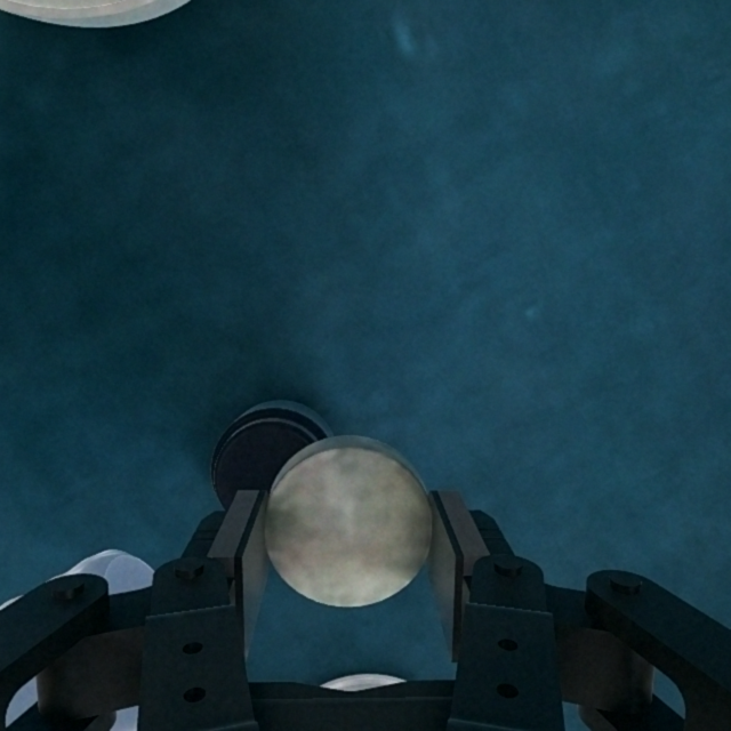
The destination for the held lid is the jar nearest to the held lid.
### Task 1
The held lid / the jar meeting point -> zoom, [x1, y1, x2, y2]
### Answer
[220, 250, 670, 700]
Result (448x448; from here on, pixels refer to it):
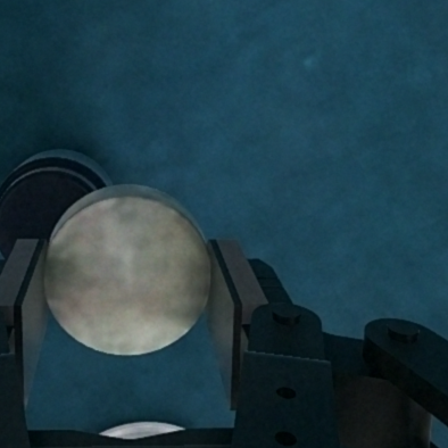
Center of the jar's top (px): (49, 228)
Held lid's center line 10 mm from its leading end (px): (127, 278)
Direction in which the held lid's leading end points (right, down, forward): [-0.03, -0.18, 0.98]
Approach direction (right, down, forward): [-0.04, -0.07, 1.00]
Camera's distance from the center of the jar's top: 19.7 cm
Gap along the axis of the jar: 34.6 mm
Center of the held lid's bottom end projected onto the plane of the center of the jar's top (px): (126, 226)

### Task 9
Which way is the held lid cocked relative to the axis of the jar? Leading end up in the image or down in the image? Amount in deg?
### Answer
Up, 6.5°

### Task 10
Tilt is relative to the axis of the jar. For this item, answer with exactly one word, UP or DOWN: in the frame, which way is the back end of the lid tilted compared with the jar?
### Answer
DOWN
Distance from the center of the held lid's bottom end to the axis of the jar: 23.2 mm
